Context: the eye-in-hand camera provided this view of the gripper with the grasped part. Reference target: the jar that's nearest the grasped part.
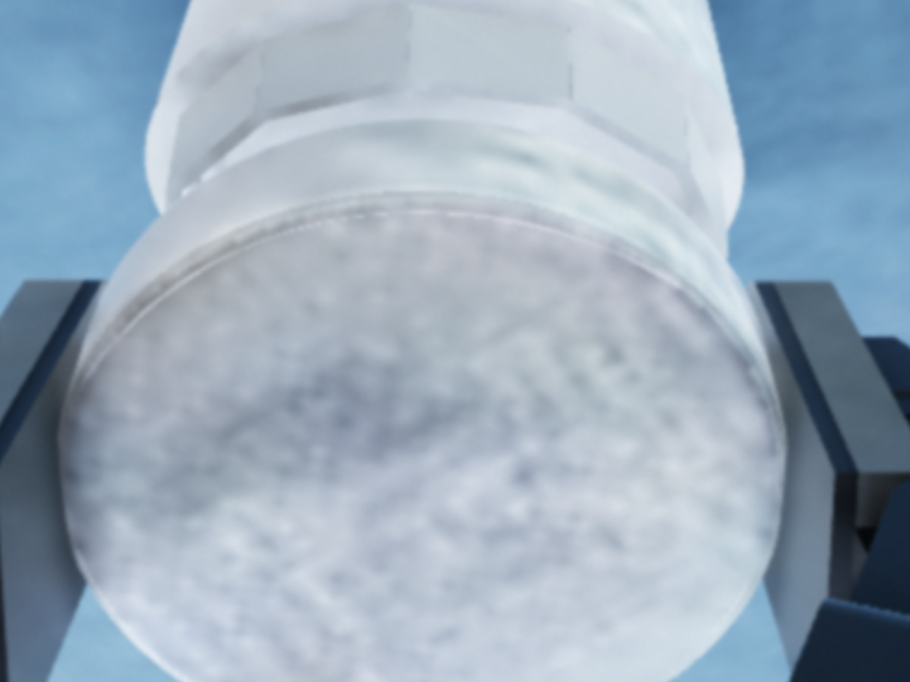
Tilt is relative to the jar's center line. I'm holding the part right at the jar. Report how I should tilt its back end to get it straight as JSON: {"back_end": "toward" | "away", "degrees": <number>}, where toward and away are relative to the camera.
{"back_end": "away", "degrees": 20}
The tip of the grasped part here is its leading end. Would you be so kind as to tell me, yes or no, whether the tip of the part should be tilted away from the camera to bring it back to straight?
No
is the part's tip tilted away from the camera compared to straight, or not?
yes
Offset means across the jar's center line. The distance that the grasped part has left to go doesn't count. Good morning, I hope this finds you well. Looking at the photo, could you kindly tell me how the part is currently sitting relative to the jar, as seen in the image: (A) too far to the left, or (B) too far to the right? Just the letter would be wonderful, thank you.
A
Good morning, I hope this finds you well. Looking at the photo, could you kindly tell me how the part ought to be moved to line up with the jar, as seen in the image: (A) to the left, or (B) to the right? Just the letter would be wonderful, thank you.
B
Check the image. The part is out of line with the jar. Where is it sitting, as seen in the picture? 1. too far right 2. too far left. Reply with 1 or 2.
2
